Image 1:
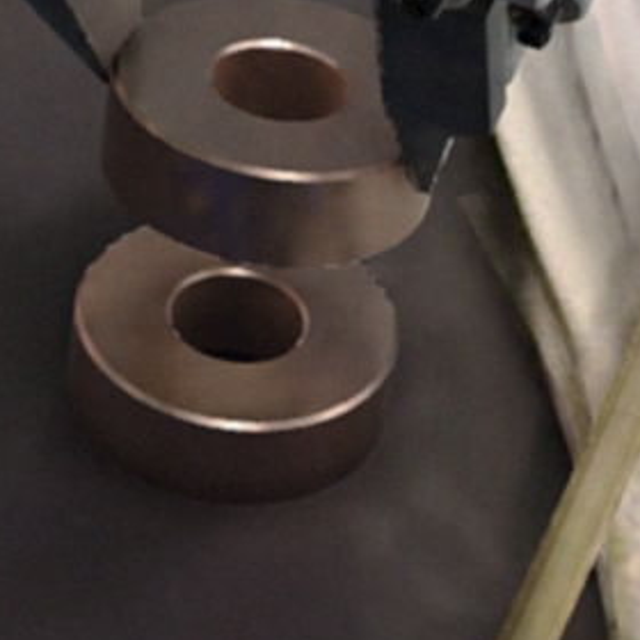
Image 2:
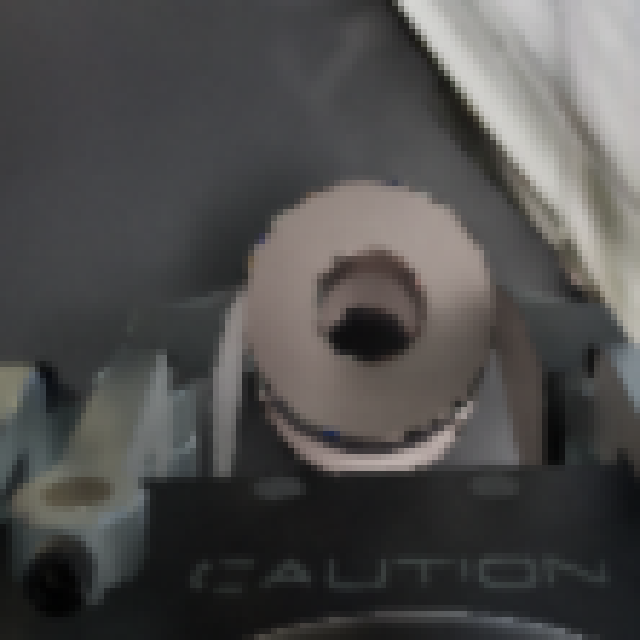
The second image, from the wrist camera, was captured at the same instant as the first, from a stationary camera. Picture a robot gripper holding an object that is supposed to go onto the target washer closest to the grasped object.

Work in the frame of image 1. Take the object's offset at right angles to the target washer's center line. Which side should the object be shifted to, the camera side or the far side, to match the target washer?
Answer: The camera side, 3.1 mm.
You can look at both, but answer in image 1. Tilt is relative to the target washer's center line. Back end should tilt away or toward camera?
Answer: toward
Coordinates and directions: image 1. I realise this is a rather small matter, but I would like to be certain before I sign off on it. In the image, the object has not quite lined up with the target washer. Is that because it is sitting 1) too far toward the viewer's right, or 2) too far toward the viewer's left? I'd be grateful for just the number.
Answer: 1
